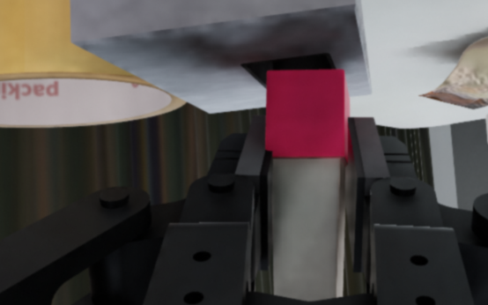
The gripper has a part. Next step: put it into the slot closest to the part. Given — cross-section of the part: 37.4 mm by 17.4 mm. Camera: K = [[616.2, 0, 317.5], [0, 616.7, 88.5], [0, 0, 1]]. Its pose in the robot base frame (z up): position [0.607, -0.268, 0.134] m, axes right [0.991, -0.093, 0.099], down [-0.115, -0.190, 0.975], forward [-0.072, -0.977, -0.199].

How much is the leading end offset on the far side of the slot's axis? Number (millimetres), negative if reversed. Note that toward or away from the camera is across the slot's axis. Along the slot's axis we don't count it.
-13.2

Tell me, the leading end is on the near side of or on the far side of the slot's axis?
near side

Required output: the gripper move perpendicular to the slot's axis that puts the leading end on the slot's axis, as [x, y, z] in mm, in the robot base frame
[-4.9, -12.8, 0.0]

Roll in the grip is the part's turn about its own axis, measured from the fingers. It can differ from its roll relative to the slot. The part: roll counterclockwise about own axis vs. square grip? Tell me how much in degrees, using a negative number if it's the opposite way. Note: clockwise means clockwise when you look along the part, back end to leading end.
5.4

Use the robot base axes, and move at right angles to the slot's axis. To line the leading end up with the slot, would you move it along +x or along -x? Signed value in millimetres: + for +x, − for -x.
-4.9

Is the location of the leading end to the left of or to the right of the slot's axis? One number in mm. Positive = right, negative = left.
3.7

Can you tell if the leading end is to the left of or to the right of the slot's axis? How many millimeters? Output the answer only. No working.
3.7 mm right

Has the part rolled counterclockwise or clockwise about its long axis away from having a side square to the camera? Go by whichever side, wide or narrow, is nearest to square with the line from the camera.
counterclockwise

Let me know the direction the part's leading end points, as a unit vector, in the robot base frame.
[0.10, -0.01, -0.99]

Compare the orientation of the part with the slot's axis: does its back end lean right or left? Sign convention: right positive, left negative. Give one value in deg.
-5.8

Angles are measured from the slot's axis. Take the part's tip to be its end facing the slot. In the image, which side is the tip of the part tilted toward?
Right
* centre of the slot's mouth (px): (297, 77)
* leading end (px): (312, 86)
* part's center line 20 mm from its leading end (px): (312, 166)
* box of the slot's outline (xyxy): [245, 55, 339, 94]
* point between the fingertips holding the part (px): (312, 162)
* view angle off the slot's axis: 77.3°
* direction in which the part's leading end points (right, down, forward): [0.00, -0.98, 0.20]
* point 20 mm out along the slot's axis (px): (304, 149)
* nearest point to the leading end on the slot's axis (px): (299, 97)
